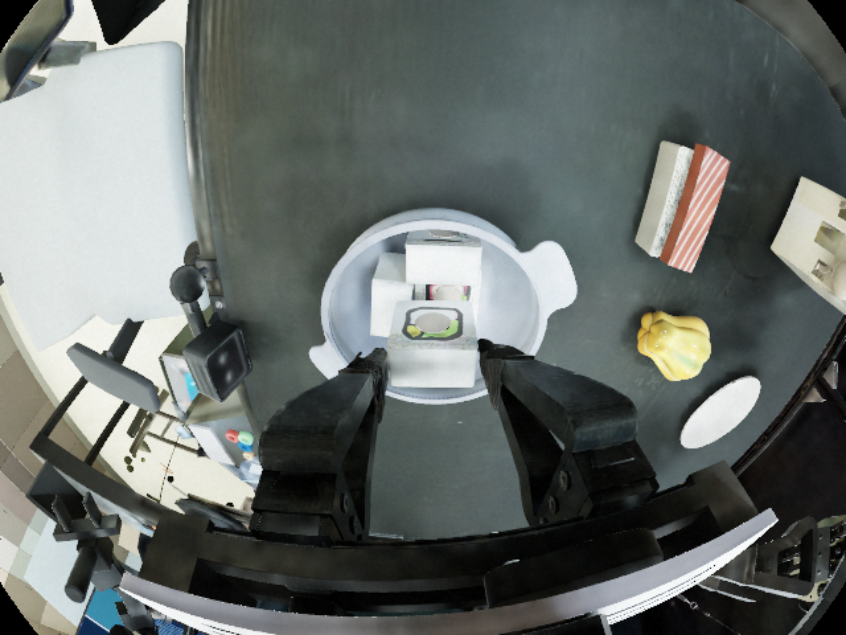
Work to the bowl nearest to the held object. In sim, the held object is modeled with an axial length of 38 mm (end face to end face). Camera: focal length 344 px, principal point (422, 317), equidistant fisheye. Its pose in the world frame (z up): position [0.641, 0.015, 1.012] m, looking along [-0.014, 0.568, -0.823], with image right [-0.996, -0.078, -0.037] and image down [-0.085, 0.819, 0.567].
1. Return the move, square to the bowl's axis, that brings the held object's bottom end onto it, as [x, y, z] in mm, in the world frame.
[-0.9, 7.9, 0.0]

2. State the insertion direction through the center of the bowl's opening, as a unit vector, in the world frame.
[0.00, 0.00, -1.00]

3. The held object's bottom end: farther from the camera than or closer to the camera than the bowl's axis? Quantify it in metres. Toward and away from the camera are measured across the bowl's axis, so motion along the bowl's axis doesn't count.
0.008 m closer

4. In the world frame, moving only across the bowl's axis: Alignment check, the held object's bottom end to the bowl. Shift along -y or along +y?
+y
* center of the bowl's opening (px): (434, 329)
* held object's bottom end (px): (434, 318)
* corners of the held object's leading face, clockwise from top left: (396, 300), (471, 300), (469, 335), (398, 335)
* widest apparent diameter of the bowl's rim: 210 px
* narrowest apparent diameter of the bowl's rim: 170 px
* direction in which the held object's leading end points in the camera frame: [0.04, -0.56, 0.83]
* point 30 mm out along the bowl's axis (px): (433, 368)
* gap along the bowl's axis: 0.002 m
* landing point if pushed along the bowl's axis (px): (434, 316)
